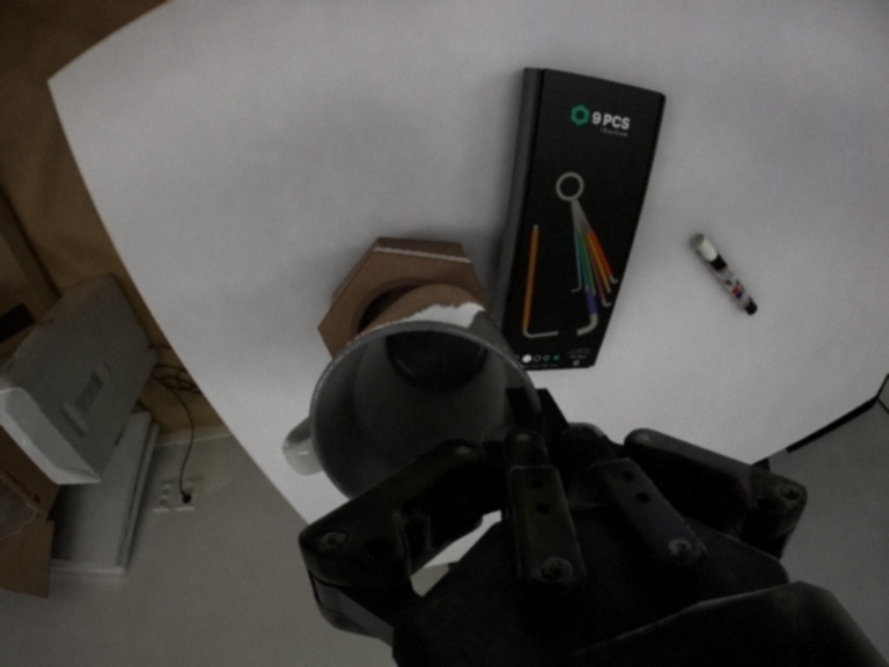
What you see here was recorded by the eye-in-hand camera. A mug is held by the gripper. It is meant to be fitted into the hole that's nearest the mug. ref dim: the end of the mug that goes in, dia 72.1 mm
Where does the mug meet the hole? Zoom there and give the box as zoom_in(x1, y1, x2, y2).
zoom_in(260, 180, 570, 490)
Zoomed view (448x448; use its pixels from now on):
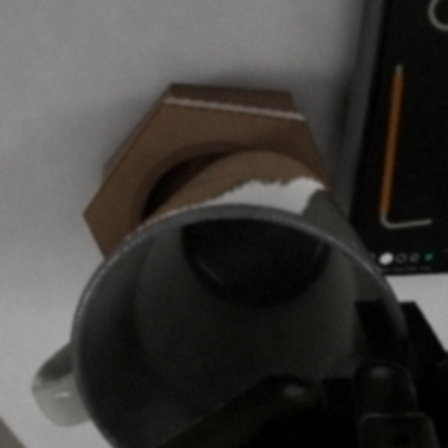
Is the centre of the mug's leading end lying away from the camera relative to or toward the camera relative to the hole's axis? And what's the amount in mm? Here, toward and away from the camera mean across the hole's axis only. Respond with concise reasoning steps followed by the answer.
Leading end at x=257, y=230, hole at x=218, y=231
Gap along the axis ≈ 14.5 mm
Pushed straight in, it lands at x=256, y=221
Its miss has a component of 10.7 px toward the camera
Scale that way ≈ 2.1 px/mm
Offset = 10.7 / 2.1 = 5.1 mm
Final answer: Toward, 5.1 mm
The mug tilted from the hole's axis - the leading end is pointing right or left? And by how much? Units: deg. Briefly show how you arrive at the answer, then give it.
Leading end at x=257, y=230
50 mm back along its center line: x=252, y=268
If it were straight, that would be at x=260, y=269
The difference has a component of 8.8 px left
At about 2.8 px/mm, that's 8.8 / 2.8 = 3.1 mm
Its rear end leans asin(3.1 / 50) = 4° that way, so its leading end points right
Final answer: Right, 4°
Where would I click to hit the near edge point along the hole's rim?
x=219, y=152
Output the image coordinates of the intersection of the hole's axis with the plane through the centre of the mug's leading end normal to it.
x=217, y=240
